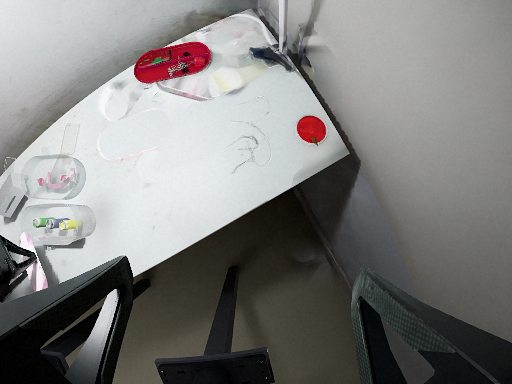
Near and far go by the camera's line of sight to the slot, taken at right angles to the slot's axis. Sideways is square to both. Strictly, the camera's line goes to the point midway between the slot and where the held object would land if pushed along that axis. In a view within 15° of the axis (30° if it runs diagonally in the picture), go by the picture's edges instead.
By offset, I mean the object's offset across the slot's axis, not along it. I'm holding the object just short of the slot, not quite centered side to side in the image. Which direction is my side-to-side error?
Rightward.
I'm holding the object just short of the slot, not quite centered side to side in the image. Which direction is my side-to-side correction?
Leftward.
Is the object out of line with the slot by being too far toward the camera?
Yes
